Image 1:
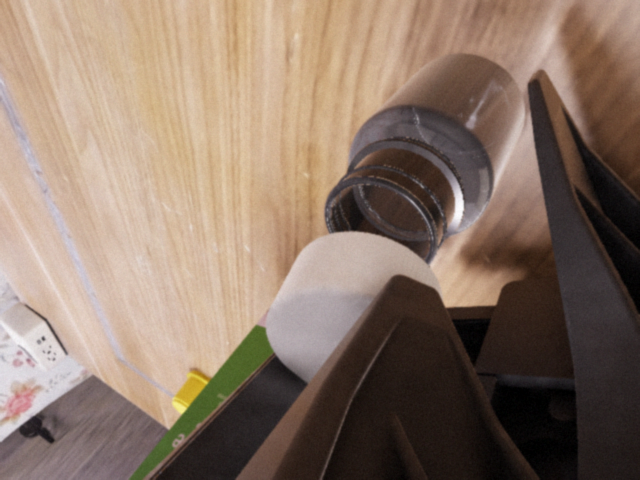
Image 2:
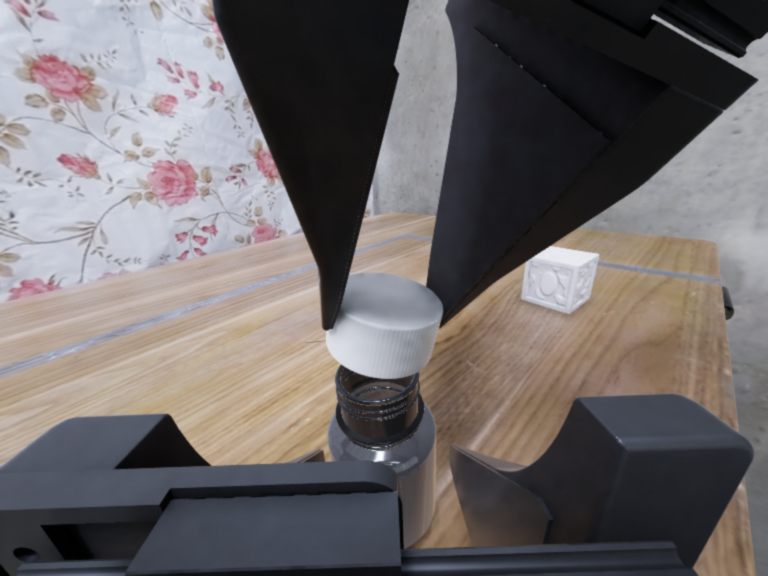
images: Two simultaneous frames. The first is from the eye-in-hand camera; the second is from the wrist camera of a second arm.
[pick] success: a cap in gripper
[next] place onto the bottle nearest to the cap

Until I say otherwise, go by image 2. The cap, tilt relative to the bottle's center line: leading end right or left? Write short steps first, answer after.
Leading end at (379, 341)
10 mm back along its center line: (383, 317)
If it were straight, that would be at (377, 316)
The difference has a component of 6.2 px right
At about 2.95 px/mm, that's 6.2 / 2.95 = 2.1 mm
Its tail end leans asin(2.1 / 10) = 12° that way, so its leading end points left
Answer: Left

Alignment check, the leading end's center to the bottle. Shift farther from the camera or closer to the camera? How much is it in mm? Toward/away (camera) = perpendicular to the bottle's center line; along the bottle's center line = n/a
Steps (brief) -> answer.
Image 2: leading end at (379, 341), bottle at (376, 371)
Image 1: leading end at (364, 292), bottle at (376, 232)
Let g be the gap along the axis, d the offset away from image 2's camera, and s the offset to the right in image 2
s ≈ 1.8 mm
In image 2 it looks 10.1 mm out along the axis: 0.78 g + 0.62 d - 0.01 s = 10.1
In image 1 it looks 13.7 mm out along the axis: 0.71 g - 0.36 d - 0.6 s = 13.7
Solving: g = 17.8 mm, d = -6.0 mm
Answer: Farther, 6.0 mm

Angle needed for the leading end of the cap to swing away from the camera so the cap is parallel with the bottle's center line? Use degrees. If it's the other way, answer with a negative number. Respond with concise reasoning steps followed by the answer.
Leading end at (379, 341)
10 mm back along its center line: (383, 317)
If it were straight, that would be at (377, 316)
The difference has a component of 1.0 px closer to the camera
At about 1.41 px/mm, that's 1.0 / 1.41 = 0.7 mm
Its tail end leans asin(0.7 / 10) = 4° that way, so its leading end points farther from the camera
Answer: -4

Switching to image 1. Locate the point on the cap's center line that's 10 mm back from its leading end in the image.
(354, 322)

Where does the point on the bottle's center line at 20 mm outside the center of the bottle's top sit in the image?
(341, 280)

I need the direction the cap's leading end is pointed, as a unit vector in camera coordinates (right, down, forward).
[0.30, -0.60, 0.74]

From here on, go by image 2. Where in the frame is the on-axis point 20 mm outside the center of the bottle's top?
(373, 327)

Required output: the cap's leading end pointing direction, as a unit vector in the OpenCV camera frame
[-0.15, 0.89, 0.44]

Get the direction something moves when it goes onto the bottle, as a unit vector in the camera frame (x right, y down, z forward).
[0.06, 0.92, 0.39]

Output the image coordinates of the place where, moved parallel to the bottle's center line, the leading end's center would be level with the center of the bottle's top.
(382, 381)

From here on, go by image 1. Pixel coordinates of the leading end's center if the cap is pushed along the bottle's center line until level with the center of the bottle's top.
(392, 248)

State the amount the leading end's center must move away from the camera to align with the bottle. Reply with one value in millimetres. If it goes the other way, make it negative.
-1.8

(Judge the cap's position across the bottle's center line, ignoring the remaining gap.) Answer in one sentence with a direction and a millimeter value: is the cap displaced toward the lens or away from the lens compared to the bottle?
It is displaced 1.8 mm away from the lens.

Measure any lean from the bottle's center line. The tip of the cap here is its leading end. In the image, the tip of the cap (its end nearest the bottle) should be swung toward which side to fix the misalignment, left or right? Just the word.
right
